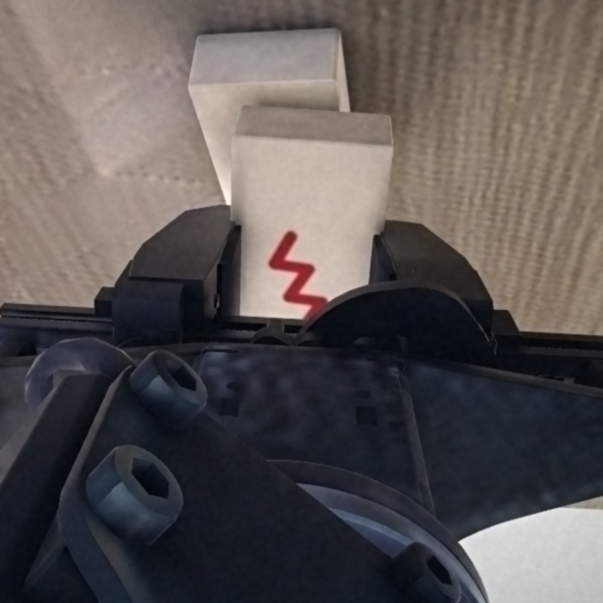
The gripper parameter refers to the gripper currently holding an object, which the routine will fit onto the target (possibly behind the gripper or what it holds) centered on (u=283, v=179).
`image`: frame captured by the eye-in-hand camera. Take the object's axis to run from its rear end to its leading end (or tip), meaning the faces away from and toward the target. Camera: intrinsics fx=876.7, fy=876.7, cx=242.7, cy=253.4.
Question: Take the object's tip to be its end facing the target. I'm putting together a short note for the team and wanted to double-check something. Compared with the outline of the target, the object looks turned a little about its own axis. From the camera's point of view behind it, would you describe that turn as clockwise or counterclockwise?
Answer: Clockwise

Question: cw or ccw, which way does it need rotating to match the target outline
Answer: ccw

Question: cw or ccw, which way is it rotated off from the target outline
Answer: cw

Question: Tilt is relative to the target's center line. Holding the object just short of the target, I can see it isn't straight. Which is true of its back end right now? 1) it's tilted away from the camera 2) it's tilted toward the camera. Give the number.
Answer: 2

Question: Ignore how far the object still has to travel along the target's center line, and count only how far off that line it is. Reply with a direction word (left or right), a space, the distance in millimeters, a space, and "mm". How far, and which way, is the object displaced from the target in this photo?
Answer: right 6.3 mm
